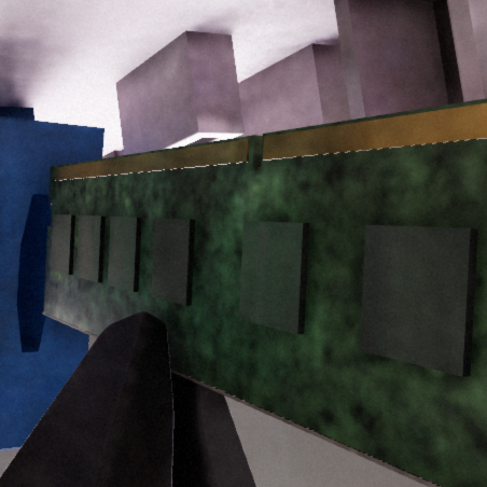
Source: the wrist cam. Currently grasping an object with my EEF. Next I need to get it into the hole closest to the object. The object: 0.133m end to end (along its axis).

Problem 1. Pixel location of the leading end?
(49, 240)

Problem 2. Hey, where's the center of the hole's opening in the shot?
(34, 273)

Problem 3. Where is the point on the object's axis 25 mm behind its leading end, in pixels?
(96, 247)

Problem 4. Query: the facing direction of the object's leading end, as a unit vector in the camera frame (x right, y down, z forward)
[-0.39, -0.03, 0.92]

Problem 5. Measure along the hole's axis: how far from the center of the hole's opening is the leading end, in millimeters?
8.3 mm

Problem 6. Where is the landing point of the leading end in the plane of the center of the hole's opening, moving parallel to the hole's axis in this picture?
(35, 236)

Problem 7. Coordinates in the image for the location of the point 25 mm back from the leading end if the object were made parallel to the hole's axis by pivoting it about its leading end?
(100, 256)

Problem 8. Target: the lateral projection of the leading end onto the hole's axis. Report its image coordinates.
(48, 279)

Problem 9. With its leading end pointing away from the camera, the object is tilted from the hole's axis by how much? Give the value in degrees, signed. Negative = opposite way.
3

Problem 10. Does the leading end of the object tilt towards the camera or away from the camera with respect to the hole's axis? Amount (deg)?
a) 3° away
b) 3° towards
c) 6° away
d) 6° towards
a

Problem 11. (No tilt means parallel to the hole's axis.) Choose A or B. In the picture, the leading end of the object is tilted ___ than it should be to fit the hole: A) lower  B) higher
A

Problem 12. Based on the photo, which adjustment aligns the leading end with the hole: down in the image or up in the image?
down

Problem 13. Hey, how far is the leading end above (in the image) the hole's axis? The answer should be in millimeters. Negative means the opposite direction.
7.9

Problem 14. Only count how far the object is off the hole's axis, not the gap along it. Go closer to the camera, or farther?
Farther.

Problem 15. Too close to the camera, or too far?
Too close.
